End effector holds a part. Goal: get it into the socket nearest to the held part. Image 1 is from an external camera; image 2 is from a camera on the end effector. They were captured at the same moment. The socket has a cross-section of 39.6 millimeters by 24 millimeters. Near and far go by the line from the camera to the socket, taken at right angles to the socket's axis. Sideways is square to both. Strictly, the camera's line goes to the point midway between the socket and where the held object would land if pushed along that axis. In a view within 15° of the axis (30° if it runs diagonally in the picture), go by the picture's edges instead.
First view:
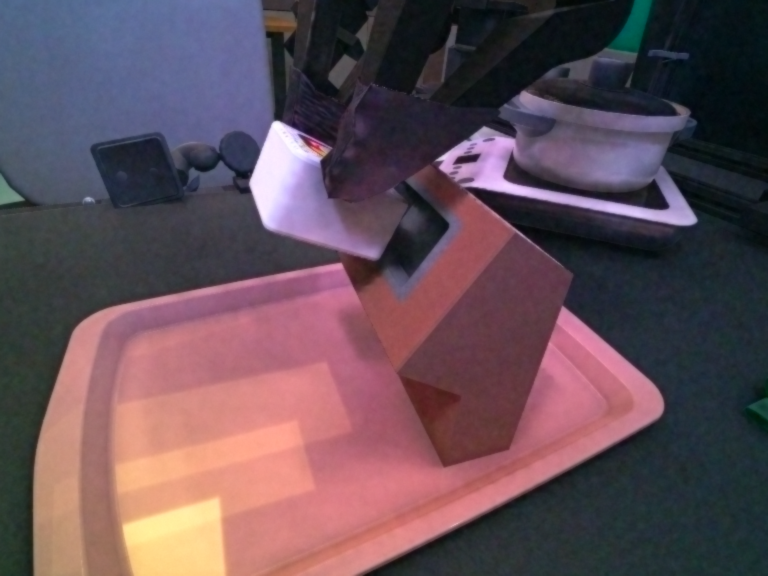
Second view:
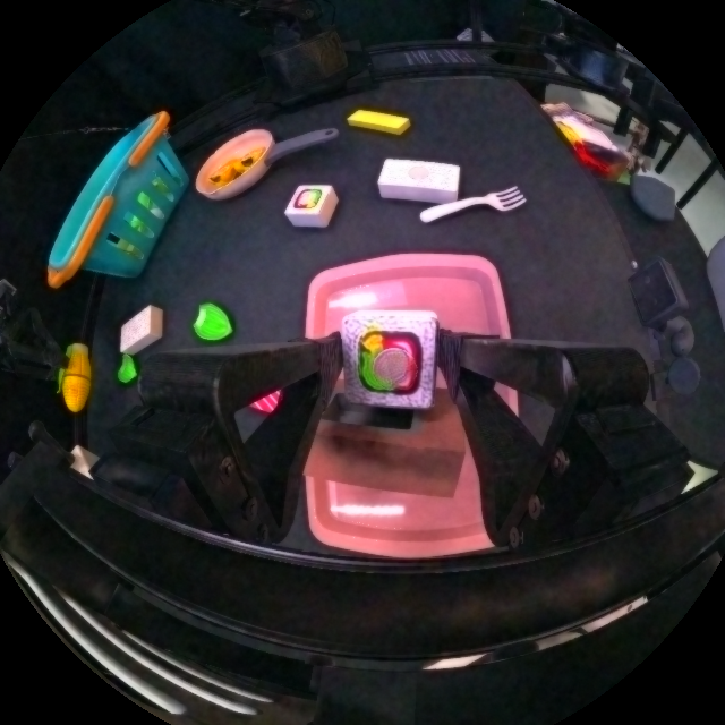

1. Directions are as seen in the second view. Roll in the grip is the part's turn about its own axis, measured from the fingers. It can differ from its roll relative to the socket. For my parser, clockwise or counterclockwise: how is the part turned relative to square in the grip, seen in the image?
clockwise

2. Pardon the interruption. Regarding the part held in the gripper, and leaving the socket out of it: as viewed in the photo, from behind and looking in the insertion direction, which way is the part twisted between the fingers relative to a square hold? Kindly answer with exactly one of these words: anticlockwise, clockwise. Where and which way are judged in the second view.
clockwise

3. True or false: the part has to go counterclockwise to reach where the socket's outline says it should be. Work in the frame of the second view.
False.

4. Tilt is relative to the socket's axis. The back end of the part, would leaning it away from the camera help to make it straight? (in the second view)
No

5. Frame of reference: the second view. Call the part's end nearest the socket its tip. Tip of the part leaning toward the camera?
Yes

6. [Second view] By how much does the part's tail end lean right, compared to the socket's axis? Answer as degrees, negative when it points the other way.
+1
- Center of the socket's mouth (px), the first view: [401, 228]
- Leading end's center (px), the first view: [376, 211]
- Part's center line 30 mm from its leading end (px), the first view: [293, 179]
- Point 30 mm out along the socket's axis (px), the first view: [326, 183]
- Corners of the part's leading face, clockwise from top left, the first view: [372, 166], [412, 204], [380, 263], [347, 217]
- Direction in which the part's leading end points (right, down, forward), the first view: [0.82, 0.24, 0.53]
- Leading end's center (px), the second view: [391, 399]
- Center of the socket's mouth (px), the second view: [369, 409]
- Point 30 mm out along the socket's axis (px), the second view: [368, 348]
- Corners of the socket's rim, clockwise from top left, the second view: [337, 392], [415, 400], [410, 430], [319, 419]
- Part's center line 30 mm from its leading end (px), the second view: [392, 331]
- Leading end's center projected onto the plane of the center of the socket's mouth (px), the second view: [391, 410]
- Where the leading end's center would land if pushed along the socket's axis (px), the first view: [389, 219]

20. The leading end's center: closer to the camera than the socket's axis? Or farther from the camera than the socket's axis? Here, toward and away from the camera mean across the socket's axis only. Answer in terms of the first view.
Farther

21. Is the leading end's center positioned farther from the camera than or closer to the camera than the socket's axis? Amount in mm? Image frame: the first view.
Farther, 9.6 mm
